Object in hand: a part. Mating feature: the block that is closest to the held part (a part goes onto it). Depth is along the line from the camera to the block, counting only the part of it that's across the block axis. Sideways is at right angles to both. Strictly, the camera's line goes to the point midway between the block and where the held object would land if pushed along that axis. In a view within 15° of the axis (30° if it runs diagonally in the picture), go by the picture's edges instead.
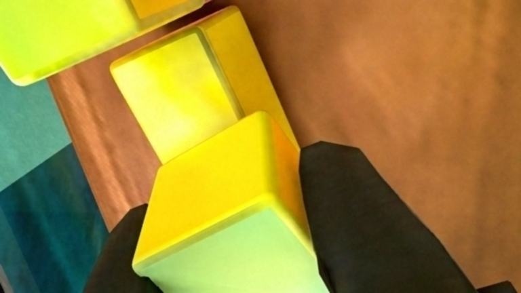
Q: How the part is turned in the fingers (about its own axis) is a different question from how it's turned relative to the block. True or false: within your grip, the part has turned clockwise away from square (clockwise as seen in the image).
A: False
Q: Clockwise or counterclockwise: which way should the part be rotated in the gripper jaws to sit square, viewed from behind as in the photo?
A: Clockwise
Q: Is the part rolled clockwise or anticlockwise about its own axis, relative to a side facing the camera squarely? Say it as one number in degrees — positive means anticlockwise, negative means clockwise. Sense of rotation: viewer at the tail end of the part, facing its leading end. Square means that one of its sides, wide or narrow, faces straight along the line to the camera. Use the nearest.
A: 33.4
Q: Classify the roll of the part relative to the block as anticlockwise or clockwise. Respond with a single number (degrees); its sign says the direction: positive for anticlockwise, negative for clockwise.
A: 7.3
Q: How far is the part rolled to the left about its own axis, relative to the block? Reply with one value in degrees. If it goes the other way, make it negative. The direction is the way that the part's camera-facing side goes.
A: 7.3
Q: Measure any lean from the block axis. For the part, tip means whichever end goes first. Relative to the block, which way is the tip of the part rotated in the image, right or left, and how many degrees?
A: Left, 17.3 degrees
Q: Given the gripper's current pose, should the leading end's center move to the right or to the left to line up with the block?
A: Left
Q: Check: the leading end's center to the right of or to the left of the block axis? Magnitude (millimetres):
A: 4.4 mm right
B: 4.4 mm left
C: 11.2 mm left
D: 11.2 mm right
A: D
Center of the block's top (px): x=206, y=156
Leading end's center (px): x=245, y=180
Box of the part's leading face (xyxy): [154, 102, 330, 241]
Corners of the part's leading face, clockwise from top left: x=154, y=166, x=264, y=102, x=330, y=193, x=229, y=241
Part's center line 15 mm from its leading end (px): x=245, y=226
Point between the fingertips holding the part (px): x=254, y=217
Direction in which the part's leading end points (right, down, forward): [-0.03, -0.56, 0.83]
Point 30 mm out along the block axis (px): x=149, y=229
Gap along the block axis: 8.2 mm
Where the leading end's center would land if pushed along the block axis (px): x=254, y=163
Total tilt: 17.7°
